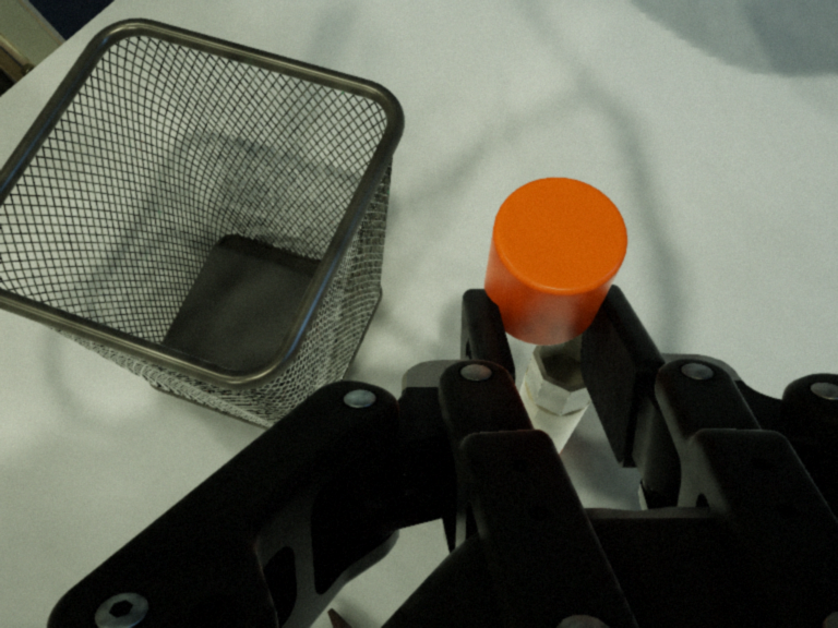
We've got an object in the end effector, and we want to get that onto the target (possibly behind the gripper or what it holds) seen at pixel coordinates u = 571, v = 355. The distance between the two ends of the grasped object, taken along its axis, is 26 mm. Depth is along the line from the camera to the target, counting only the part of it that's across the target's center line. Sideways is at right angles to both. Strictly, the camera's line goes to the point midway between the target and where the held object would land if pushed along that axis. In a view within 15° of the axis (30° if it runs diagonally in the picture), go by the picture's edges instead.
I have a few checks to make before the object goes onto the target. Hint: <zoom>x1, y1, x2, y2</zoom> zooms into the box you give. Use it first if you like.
<zoom>350, 200, 650, 500</zoom>
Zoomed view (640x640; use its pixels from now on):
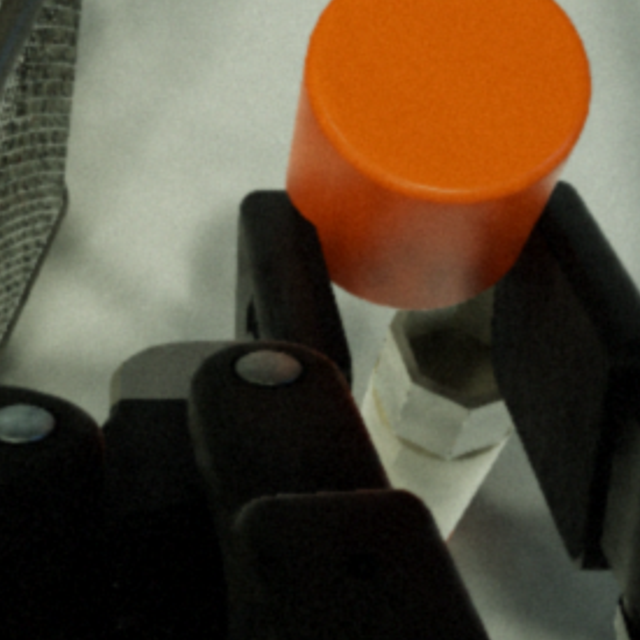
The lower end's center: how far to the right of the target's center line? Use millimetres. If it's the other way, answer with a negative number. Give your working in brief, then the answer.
Lower end at [407, 199], target at [472, 331]
Gap along the axis ≈ 35.9 mm
Pushed straight on, it lands at [376, 325]
Its miss has a component of 93.7 px to the left
Scale that way ≈ 8.6 px/mm
Offset = 93.7 / 8.6 = 10.9 mm
=> -10.9
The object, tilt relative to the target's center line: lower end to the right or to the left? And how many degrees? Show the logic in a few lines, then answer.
Lower end at [407, 199]
20 mm back along its center line: [438, 104]
If it were straight, that would be at [430, 105]
The difference has a component of 6.7 px to the right
At about 11.46 px/mm, that's 6.7 / 11.46 = 0.6 mm
Its back end leans asin(0.6 / 20) = 2° that way, so its lower end points to the left
=> 2° left
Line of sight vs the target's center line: 22°
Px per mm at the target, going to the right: 8.7
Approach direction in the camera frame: [0.04, 0.39, 0.92]
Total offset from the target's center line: 11.3 mm
